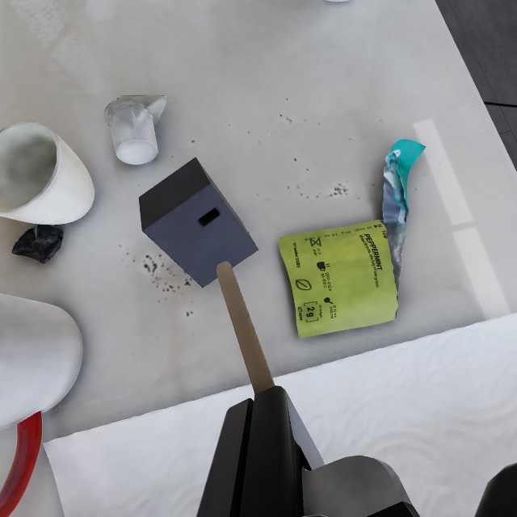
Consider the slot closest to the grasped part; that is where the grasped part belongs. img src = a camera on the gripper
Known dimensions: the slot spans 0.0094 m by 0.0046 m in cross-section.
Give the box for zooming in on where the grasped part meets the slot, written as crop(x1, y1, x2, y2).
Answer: crop(160, 160, 330, 330)
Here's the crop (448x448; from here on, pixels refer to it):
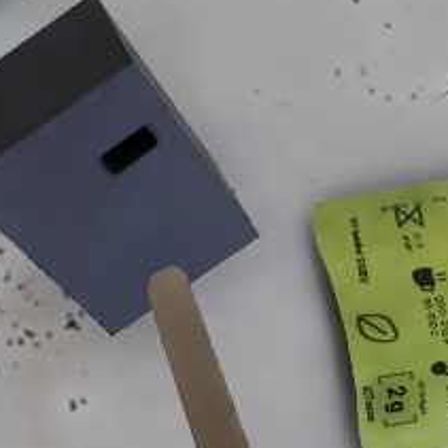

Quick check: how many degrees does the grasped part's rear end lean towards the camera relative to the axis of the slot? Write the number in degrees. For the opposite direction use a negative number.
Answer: -10.3

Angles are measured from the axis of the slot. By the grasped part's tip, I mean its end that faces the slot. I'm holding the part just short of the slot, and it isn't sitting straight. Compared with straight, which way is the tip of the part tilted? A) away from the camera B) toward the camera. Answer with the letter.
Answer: B

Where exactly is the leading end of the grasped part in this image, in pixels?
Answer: (162,272)

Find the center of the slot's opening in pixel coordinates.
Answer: (129,151)

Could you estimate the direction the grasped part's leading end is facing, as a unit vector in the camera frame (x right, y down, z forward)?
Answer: [-0.32, -0.71, 0.62]

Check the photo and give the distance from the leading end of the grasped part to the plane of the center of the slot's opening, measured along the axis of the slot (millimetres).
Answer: 32.7

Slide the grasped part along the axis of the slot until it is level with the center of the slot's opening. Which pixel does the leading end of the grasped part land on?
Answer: (113,155)
